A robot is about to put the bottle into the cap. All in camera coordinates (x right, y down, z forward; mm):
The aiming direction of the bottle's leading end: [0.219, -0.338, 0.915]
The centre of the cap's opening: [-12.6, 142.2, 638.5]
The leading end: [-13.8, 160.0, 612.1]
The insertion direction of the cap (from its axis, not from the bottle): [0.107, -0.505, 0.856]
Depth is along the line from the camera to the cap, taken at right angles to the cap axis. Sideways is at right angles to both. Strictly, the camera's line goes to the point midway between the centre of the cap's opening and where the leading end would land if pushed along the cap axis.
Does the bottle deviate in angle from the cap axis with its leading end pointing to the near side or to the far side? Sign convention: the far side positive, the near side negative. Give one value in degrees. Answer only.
9
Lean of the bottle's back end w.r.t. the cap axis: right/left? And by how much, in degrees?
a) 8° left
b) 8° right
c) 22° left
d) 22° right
a
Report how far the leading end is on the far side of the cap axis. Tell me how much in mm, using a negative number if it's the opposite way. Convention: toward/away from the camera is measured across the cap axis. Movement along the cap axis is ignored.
2
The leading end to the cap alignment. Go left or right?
Left
